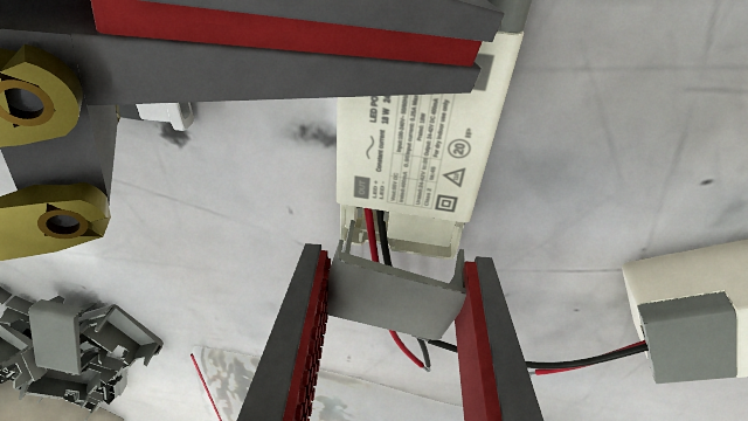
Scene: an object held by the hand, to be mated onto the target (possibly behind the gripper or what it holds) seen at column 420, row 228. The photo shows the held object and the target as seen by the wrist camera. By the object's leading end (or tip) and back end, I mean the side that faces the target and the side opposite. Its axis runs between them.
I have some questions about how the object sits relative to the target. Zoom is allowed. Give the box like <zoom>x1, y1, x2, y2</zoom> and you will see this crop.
<zoom>310, 140, 520, 350</zoom>
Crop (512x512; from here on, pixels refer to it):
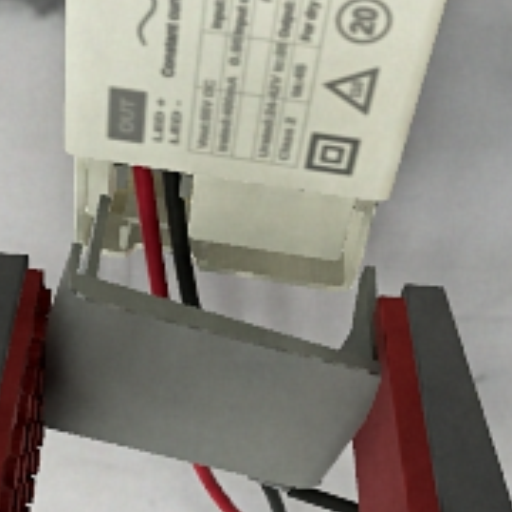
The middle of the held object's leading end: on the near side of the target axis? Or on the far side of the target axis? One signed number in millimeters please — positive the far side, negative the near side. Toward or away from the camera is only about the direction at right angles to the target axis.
11
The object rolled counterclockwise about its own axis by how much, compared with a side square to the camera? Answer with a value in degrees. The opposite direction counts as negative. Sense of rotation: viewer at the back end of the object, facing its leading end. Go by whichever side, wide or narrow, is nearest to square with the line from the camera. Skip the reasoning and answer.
-16
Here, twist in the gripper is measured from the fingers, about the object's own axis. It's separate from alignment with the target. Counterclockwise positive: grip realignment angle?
+13°
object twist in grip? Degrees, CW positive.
+13°
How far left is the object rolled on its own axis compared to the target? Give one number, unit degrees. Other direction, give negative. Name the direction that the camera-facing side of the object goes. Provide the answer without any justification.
-12
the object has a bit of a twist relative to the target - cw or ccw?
cw
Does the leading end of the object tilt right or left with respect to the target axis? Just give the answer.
Left
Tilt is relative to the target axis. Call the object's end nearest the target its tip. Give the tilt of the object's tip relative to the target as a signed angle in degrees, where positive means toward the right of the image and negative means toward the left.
-4°
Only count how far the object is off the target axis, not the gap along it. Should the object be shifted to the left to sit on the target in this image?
No
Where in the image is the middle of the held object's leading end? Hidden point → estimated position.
(213,288)
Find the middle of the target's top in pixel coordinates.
(269,215)
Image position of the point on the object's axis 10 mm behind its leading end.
(209,348)
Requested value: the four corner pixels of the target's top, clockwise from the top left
(194,164), (360,189), (341,264), (185,239)
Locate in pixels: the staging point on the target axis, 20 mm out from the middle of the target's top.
(257,337)
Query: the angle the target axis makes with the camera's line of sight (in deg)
42
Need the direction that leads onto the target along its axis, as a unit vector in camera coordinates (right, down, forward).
[0.15, -0.64, 0.75]
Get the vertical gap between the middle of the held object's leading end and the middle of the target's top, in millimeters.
4
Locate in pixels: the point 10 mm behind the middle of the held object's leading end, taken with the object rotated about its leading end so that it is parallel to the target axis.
(204,348)
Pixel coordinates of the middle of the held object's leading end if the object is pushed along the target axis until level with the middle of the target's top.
(216,268)
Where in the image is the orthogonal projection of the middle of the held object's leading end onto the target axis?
(267,235)
